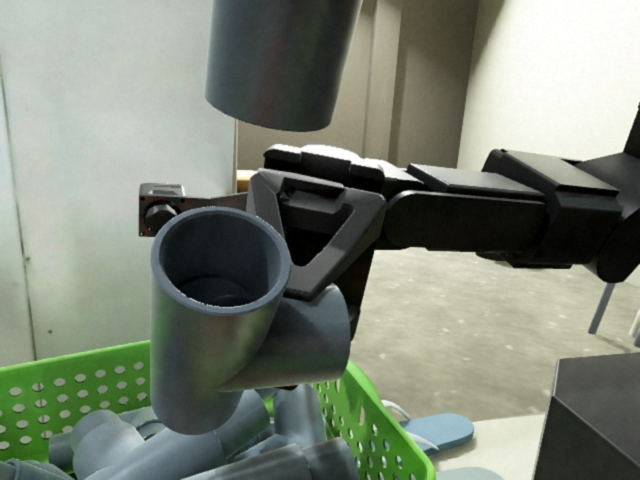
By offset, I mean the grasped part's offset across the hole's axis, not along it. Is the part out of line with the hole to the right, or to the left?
right
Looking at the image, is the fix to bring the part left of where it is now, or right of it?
The fix is to bring it left.
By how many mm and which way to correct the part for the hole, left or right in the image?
3 mm left
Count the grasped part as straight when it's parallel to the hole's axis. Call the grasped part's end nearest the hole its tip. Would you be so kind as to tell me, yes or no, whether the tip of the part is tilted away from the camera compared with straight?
No
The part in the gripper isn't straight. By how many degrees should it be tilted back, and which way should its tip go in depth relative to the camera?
13.7°, tip away from the camera
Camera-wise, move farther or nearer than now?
Nearer
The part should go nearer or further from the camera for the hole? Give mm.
Nearer, 18 mm.
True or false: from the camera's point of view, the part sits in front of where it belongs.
False
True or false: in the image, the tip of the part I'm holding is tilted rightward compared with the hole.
True
